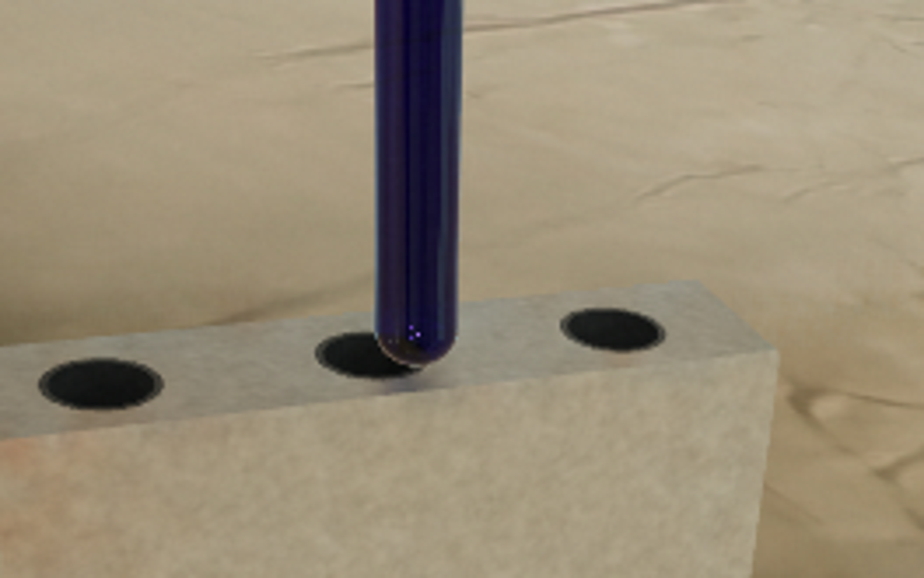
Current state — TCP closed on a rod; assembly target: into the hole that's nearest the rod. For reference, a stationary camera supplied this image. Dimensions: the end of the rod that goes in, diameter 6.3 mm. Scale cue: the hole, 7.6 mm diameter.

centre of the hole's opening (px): [372, 355]
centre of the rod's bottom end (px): [415, 362]
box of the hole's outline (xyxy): [323, 334, 421, 376]
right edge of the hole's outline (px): [421, 357]
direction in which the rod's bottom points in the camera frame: [-0.10, 0.83, 0.55]
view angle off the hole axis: 65 degrees
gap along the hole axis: 0.9 mm
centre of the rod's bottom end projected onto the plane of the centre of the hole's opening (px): [415, 373]
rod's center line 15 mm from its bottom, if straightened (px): [421, 175]
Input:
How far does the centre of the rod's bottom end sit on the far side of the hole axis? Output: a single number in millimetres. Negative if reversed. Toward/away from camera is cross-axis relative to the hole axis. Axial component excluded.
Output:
-2.8
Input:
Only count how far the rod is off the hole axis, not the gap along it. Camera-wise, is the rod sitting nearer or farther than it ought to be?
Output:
nearer
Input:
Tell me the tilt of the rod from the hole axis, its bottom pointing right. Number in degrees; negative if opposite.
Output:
1
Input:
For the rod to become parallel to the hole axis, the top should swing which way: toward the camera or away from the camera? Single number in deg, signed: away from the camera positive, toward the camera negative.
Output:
1
